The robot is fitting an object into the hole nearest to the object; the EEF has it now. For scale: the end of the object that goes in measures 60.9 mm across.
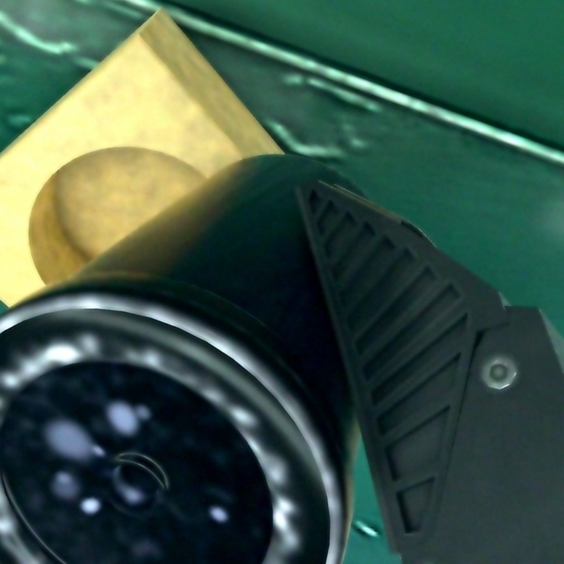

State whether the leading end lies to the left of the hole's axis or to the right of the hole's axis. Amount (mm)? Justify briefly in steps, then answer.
Leading end at [282, 264], hole at [135, 248]
Gap along the axis ≈ 18.4 mm
Pushed straight in, it lands at [281, 234]
Its miss has a component of 141.6 px to the right
Scale that way ≈ 3.4 px/mm
Offset = 141.6 / 3.4 = 41.6 mm
So: 41.6 mm right

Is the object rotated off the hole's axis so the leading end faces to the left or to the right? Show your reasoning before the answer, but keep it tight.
Leading end at [282, 264]
50 mm back along its center line: [227, 347]
If it were straight, that would be at [286, 380]
The difference has a component of 63.9 px to the left
At about 4.81 px/mm, that's 63.9 / 4.81 = 13.3 mm
Its tail end leans asin(13.3 / 50) = 15° that way, so its leading end points to the right
So: right

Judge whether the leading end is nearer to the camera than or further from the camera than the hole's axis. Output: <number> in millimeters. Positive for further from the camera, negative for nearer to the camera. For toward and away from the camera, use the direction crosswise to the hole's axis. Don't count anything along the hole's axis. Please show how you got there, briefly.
Leading end at [282, 264], hole at [135, 248]
Gap along the axis ≈ 18.4 mm
Pushed straight in, it lands at [281, 234]
Its miss has a component of 37.8 px nearer to the camera
Scale that way ≈ 3.01 px/mm
Offset = 37.8 / 3.01 = 12.6 mm
So: -12.6

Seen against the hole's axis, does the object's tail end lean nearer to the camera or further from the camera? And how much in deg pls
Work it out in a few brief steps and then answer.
If it were straight, the object would be seen about 29° from end-on
It's seen about 24° from end-on
Its tail end leans 29 - 24 = 5° nearer to the camera, so its leading end points further from the camera
So: 5° nearer

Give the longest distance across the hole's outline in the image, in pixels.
216

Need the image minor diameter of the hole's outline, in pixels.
185

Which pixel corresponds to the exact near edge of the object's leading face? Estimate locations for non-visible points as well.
[308, 157]

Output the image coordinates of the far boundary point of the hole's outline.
[125, 334]

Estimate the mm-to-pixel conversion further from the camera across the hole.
3.0

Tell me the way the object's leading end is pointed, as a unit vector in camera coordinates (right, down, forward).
[0.25, -0.34, 0.91]

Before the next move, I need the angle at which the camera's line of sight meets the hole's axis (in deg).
29

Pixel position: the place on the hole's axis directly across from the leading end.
[124, 279]
